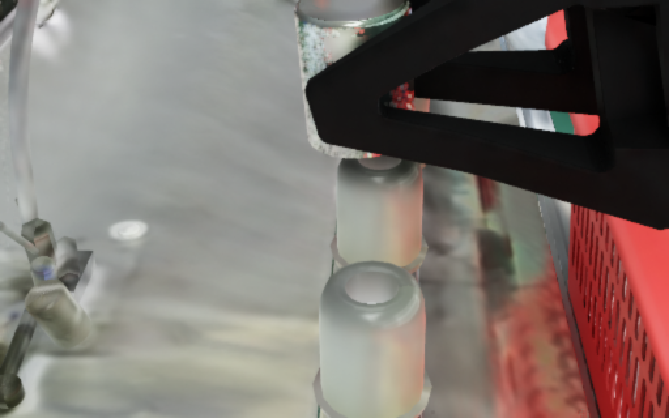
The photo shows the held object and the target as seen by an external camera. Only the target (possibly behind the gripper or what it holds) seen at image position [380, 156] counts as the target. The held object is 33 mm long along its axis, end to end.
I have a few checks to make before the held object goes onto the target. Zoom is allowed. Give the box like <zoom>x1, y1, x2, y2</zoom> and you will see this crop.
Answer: <zoom>210, 0, 460, 250</zoom>
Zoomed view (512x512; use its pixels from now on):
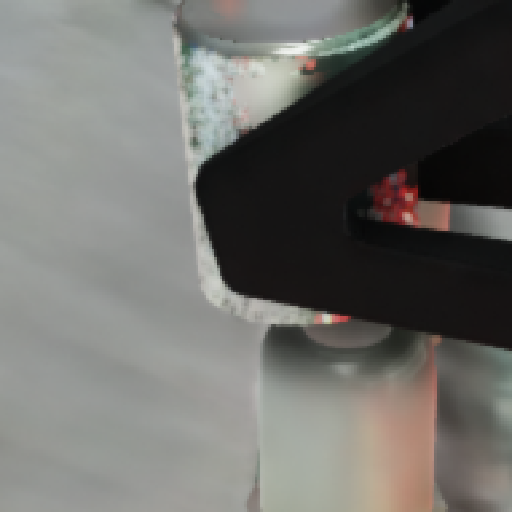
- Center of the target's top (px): (348, 320)
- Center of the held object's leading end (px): (309, 269)
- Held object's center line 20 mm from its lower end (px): (297, 108)
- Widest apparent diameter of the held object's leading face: 222 px
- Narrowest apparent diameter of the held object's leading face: 106 px
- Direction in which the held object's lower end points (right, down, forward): [0.08, 0.83, 0.55]
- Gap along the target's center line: 5.2 mm
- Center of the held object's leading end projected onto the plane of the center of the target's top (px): (308, 308)
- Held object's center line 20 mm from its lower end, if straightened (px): (311, 107)
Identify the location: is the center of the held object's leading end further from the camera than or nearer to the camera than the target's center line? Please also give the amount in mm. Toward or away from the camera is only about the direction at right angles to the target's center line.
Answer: 2.7 mm further
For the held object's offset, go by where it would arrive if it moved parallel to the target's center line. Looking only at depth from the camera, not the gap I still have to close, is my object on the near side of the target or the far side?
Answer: It's on the far side.
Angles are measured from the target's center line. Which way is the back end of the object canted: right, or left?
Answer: It's canted left.
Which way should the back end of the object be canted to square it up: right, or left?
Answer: It should be canted right.
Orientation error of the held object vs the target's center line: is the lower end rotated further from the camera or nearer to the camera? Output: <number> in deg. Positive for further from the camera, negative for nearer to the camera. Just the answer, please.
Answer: 0
